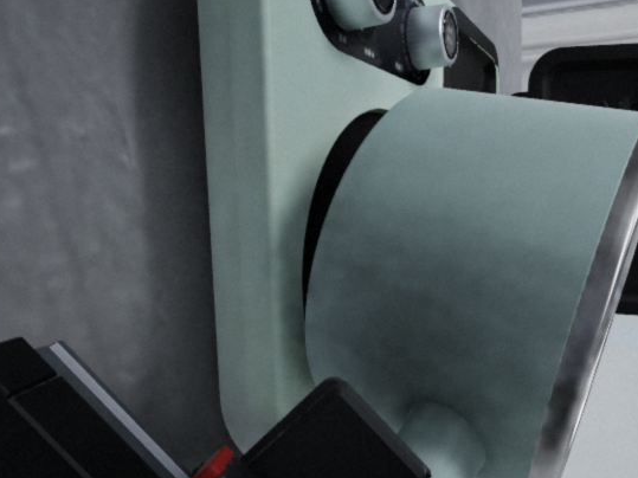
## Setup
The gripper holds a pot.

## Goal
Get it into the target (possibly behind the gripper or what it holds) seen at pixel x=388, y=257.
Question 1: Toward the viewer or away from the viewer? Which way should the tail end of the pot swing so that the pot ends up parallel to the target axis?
away

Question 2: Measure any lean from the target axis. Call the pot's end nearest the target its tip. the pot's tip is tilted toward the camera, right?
no

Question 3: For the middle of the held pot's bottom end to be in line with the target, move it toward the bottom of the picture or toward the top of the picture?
down

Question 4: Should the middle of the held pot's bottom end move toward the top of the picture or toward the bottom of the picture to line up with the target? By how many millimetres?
down, 2.9 mm

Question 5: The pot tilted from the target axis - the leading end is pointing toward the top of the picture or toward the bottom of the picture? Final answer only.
up

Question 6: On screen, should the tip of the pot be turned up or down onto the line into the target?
down

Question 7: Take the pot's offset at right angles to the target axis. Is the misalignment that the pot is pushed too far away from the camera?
No

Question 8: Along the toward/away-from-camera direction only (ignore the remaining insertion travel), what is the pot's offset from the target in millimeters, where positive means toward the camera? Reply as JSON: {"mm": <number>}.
{"mm": 24.3}

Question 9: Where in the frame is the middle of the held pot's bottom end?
(410, 253)

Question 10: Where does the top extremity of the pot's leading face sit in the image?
(454, 96)

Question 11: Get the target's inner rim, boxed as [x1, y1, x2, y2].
[302, 108, 436, 407]

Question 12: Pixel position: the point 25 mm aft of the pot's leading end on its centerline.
(457, 269)

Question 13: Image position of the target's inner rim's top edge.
(398, 114)

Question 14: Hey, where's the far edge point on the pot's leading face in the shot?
(461, 258)

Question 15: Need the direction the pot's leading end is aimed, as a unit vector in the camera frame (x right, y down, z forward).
[-0.86, -0.27, 0.44]

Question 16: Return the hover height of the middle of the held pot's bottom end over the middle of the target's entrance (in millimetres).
23.0 mm

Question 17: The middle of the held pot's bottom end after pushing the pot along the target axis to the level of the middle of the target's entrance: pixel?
(367, 250)
